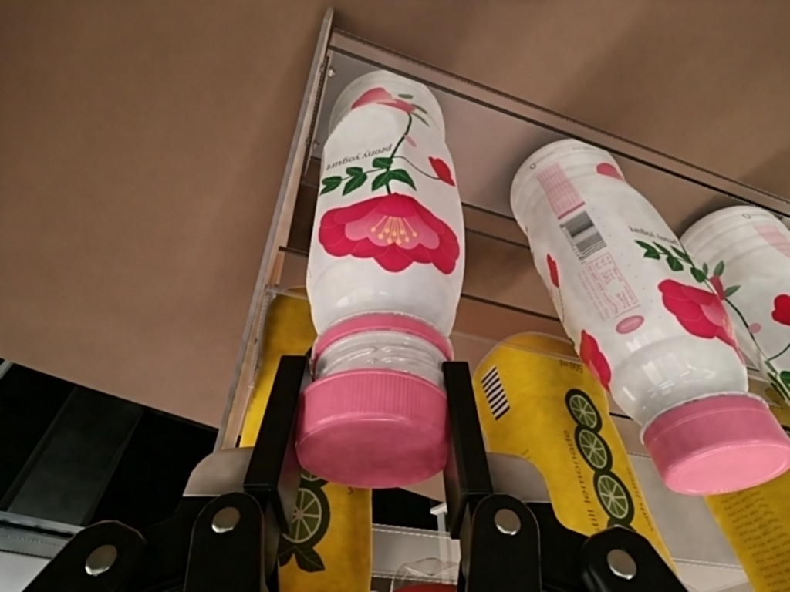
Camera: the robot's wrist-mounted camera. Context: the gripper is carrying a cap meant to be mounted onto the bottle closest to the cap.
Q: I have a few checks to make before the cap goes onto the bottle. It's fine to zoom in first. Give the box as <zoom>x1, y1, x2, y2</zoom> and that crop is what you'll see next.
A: <zoom>250, 280, 520, 550</zoom>
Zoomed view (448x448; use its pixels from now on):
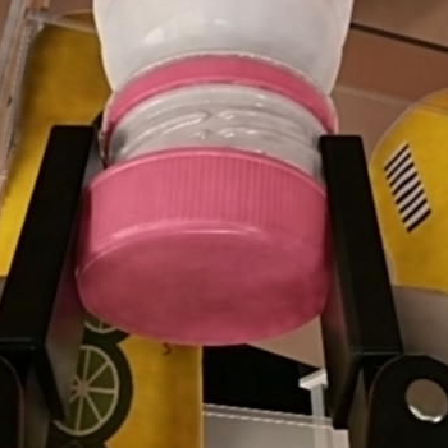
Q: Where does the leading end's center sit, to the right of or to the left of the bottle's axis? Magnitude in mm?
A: Left, 1.8 mm
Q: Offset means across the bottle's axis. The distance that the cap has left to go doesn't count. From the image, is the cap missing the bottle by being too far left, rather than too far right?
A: Yes
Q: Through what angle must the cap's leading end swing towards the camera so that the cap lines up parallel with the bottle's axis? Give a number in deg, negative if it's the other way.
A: -1
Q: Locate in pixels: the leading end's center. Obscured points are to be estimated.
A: (207, 223)
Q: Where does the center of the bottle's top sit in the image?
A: (219, 212)
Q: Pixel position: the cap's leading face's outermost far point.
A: (206, 282)
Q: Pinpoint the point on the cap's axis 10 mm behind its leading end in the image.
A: (204, 283)
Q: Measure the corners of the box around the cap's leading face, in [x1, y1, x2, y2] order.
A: [76, 145, 337, 282]
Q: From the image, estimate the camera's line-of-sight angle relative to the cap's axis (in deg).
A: 60 deg
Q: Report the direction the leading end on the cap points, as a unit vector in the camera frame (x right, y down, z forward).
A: [0.00, -0.70, 0.72]
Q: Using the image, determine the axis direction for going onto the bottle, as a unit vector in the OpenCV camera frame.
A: [-0.01, -0.68, 0.73]
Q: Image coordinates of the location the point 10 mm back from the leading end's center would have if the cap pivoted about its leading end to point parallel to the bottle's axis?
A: (205, 282)
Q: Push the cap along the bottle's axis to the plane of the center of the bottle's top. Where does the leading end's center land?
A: (207, 210)
